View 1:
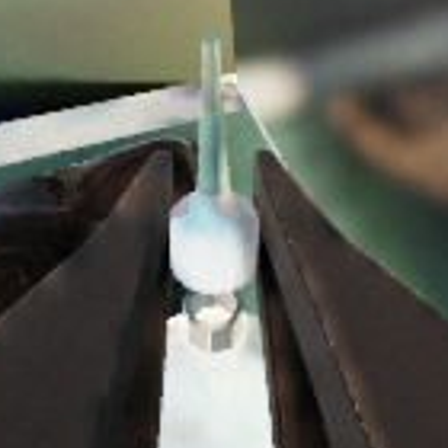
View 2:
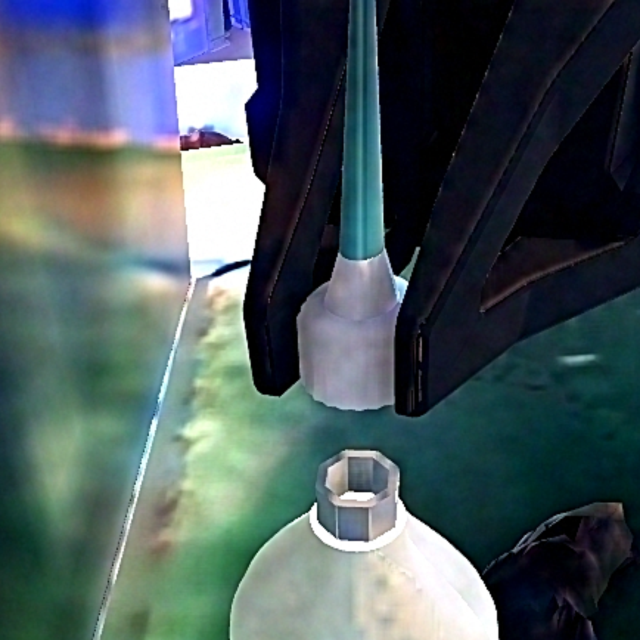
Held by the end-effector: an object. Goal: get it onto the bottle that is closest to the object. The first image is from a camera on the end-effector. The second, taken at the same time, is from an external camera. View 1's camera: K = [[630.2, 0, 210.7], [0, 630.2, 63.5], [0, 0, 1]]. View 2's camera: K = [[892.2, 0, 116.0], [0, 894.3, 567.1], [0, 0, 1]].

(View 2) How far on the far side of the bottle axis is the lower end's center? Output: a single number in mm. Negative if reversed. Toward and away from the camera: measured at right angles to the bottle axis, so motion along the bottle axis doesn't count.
2.6
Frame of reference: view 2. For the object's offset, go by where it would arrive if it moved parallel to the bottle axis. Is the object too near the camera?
No
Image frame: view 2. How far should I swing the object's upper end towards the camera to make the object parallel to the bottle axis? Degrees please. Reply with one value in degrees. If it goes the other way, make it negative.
0
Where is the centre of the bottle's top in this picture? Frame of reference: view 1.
(213, 303)
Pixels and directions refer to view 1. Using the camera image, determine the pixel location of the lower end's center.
(214, 257)
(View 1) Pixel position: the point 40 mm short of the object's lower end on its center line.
(211, 78)
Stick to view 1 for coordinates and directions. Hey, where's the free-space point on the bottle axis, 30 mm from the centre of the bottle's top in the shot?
(212, 197)
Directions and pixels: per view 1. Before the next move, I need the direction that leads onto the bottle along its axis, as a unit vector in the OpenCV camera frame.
[0.01, 0.83, 0.56]
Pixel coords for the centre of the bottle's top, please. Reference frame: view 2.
(357, 477)
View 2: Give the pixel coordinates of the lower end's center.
(361, 372)
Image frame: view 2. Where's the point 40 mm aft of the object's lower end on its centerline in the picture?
(362, 56)
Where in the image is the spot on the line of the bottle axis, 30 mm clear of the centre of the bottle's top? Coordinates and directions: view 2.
(355, 304)
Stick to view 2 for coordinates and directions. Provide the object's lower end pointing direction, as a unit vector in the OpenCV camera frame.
[0.20, 0.63, 0.75]
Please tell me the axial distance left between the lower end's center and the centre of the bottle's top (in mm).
17.4 mm
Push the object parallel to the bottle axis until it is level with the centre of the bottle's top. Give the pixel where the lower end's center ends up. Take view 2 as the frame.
(361, 465)
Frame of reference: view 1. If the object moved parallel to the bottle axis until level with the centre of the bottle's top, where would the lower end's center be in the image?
(214, 315)
